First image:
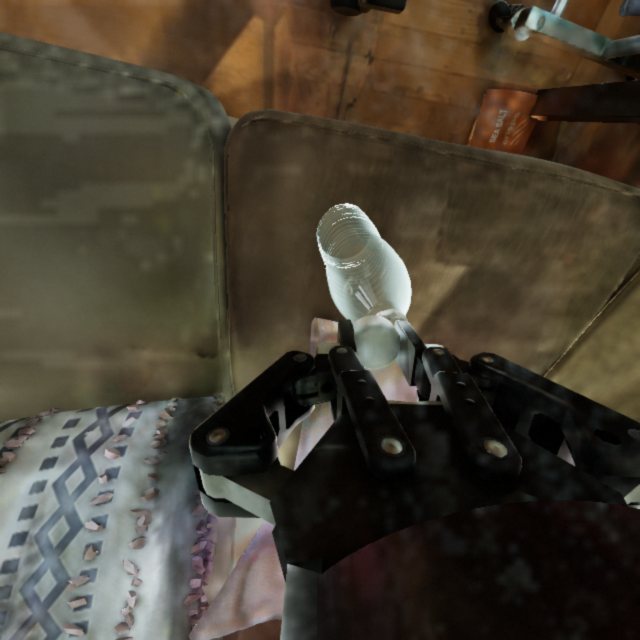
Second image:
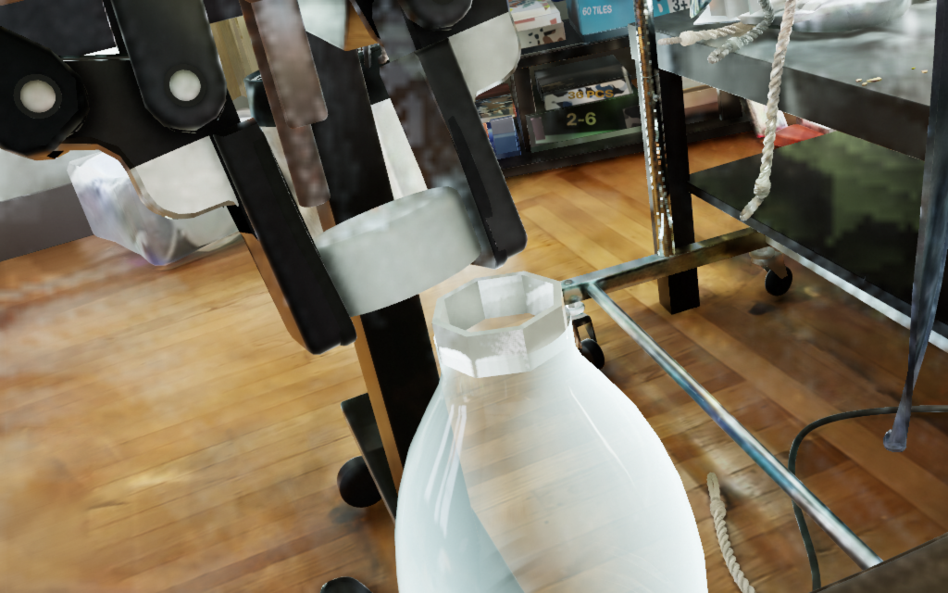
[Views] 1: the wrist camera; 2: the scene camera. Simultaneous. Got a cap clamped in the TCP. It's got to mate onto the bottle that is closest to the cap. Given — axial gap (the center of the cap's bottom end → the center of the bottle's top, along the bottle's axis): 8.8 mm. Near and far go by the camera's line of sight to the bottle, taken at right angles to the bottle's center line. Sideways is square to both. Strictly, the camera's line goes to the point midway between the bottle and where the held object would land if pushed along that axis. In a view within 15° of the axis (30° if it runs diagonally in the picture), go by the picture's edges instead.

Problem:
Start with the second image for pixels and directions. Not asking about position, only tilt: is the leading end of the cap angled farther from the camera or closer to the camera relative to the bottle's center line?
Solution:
Closer
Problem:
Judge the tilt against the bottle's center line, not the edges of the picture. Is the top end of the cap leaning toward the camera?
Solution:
No
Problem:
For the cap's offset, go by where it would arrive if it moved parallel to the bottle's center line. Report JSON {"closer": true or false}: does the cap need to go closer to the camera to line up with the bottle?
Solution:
{"closer": false}
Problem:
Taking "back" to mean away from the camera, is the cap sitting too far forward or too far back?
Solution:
too far forward
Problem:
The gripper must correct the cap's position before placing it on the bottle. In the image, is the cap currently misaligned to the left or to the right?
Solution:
To the left
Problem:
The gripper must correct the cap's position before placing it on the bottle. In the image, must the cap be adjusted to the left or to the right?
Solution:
To the right
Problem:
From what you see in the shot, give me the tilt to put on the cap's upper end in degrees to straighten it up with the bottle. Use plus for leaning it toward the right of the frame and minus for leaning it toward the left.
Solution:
9°
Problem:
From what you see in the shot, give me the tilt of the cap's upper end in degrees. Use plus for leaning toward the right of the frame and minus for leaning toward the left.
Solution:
-9°
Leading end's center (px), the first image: (371, 338)
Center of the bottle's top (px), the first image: (391, 331)
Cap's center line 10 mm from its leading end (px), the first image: (374, 345)
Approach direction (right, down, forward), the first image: [-0.09, -0.59, 0.80]
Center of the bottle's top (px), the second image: (496, 301)
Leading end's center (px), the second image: (402, 281)
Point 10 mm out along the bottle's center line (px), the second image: (486, 250)
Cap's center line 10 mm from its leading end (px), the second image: (379, 228)
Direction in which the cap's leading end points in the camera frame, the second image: [0.37, 0.90, 0.24]
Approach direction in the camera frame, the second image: [0.19, 0.88, 0.43]
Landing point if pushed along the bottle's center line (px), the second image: (413, 326)
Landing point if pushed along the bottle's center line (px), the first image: (368, 328)
